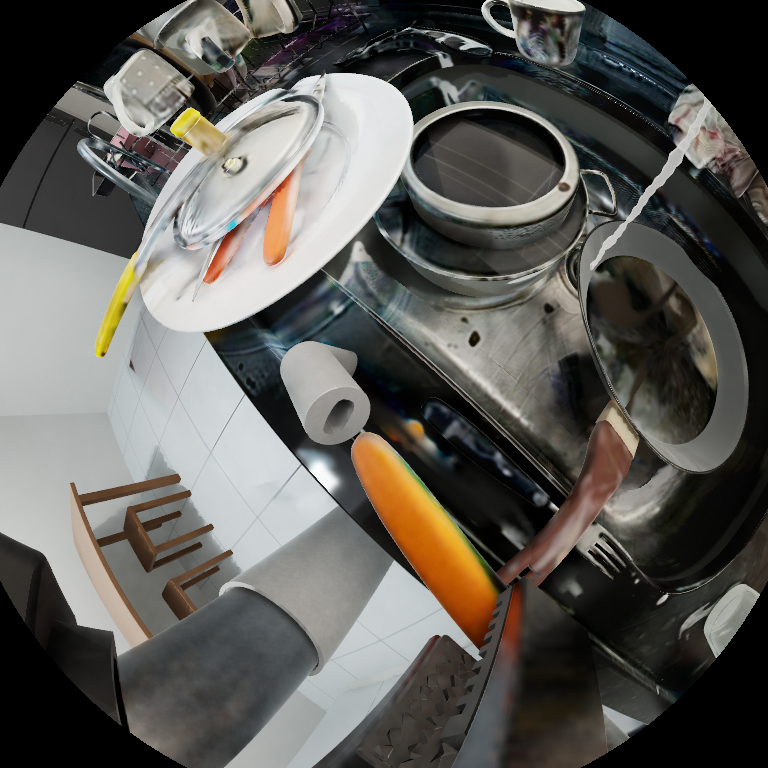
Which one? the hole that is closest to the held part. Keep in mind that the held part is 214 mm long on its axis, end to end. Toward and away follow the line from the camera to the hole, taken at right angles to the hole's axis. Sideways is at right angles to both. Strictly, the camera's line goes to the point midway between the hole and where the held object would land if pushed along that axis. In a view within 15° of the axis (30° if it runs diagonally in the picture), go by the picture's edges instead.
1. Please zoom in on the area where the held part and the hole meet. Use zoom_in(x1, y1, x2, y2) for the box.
zoom_in(220, 320, 470, 570)
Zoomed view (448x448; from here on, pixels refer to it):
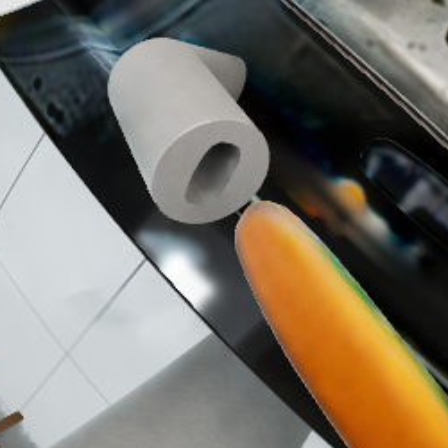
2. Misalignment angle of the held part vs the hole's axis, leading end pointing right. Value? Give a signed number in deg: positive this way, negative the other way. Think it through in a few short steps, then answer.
Leading end at (252, 217)
50 mm back along its center line: (402, 427)
If it were straight, that would be at (404, 427)
The difference has a component of 1.9 px left
At about 7.01 px/mm, that's 1.9 / 7.01 = 0.3 mm
Its rear end leans asin(0.3 / 50) = 0° that way
So: 0
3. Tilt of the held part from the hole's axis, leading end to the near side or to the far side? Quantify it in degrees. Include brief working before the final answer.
If it were straight, the held part would be seen about 49° from end-on
It's seen about 48° from end-on
Its rear end leans 49 - 48 = 1° to the near side, so its leading end points to the far side
So: 1 degree to the far side
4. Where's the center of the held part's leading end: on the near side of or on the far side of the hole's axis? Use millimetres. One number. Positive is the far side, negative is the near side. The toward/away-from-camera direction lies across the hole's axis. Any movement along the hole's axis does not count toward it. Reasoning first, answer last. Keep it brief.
Leading end at (252, 217), hole at (212, 175)
Gap along the axis ≈ 22.2 mm
Pushed straight in, it lands at (210, 154)
Its miss has a component of 18.3 px to the near side
Scale that way ≈ 3.26 px/mm
Offset = 18.3 / 3.26 = 5.6 mm
So: -5.6
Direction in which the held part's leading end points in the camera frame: [-0.47, -0.49, 0.74]
